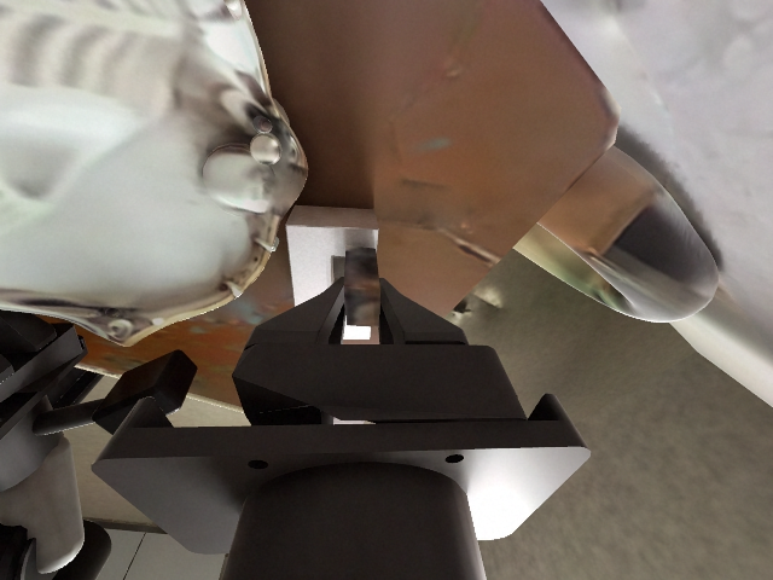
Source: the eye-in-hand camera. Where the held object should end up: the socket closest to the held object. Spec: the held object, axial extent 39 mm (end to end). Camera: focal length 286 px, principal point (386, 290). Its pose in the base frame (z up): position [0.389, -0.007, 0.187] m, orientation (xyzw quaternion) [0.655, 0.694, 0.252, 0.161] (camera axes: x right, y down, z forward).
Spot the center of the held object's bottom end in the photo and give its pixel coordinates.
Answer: (360, 267)

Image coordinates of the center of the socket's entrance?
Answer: (348, 278)

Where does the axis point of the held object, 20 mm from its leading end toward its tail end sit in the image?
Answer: (361, 284)

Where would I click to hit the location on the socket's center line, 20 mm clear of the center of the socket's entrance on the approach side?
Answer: (348, 297)

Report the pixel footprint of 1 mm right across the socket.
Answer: 1.6

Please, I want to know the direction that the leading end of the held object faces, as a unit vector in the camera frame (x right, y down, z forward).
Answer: [-0.11, -0.53, 0.84]

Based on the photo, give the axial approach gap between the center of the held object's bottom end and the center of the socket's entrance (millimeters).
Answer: 1

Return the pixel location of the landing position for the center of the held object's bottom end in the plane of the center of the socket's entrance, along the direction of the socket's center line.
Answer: (360, 266)

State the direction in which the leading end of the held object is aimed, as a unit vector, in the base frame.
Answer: [0.03, 0.00, -1.00]

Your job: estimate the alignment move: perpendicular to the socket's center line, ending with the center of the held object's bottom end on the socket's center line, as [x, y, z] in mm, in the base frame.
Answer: [9.2, -7.2, 0.0]

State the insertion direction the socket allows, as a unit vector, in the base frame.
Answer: [0.00, 0.00, -1.00]

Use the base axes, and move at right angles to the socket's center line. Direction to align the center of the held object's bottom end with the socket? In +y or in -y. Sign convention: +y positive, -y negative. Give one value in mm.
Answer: -7

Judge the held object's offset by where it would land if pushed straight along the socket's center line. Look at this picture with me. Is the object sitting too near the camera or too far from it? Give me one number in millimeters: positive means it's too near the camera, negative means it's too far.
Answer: +9 mm

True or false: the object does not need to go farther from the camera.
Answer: False

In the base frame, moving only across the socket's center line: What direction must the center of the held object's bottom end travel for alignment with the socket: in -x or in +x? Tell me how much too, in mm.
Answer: 9 mm +x

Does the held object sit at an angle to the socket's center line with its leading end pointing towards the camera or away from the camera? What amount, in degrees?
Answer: 1.9 degrees away

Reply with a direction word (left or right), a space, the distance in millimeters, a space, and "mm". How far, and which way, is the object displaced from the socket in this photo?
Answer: right 8 mm

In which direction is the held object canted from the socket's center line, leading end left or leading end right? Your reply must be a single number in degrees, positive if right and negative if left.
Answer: -0.2

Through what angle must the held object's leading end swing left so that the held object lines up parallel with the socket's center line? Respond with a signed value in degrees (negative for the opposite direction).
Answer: -0.2
